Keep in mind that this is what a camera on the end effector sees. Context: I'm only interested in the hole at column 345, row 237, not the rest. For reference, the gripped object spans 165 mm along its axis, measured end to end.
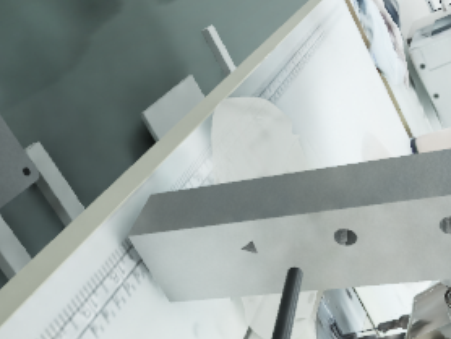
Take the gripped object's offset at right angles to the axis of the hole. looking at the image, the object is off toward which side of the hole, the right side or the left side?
the left side

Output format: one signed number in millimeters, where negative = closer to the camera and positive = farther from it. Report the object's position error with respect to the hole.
6

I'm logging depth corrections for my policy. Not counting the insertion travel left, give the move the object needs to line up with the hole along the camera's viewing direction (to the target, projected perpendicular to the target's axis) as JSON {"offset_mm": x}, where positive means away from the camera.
{"offset_mm": -6}

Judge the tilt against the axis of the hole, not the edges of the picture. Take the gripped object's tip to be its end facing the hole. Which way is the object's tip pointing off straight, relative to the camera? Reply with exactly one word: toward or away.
away

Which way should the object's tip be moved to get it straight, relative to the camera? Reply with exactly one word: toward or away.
toward
